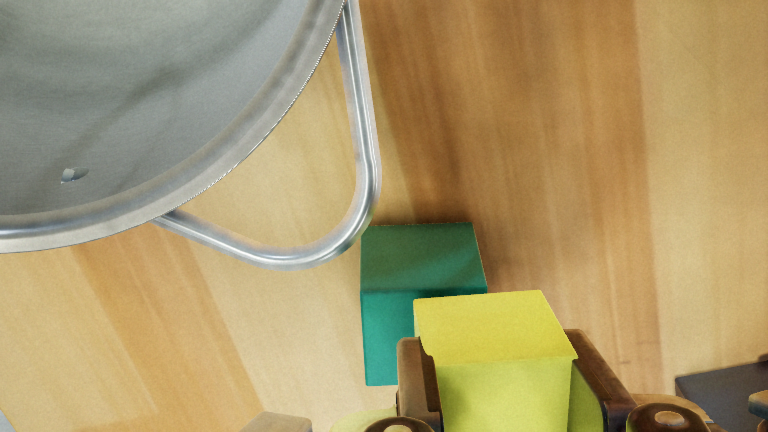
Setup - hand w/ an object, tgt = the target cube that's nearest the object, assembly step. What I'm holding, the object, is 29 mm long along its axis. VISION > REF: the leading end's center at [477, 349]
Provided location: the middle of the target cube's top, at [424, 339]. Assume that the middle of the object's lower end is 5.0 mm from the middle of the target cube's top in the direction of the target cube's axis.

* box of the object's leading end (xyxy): [412, 288, 541, 407]
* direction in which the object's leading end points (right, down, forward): [-0.06, -0.35, 0.93]
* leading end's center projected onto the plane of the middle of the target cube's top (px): [475, 335]
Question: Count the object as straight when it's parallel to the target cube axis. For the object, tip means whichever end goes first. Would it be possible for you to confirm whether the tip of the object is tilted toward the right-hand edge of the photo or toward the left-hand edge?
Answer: It is tilted toward the left-hand edge.
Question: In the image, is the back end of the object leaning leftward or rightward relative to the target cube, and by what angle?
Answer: Rightward, 3.7°
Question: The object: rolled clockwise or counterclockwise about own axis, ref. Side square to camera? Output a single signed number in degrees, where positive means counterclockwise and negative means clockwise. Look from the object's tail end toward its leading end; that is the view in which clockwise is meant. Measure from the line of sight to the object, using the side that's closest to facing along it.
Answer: -15.5
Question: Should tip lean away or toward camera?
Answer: toward
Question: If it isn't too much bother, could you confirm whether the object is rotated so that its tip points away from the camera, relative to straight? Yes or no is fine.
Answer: Yes
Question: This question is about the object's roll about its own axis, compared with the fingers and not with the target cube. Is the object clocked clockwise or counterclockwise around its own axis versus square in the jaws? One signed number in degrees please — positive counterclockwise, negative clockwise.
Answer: 1.4
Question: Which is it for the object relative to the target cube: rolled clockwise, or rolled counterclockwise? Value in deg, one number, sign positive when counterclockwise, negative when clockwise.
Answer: 0.7
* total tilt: 10.5 degrees
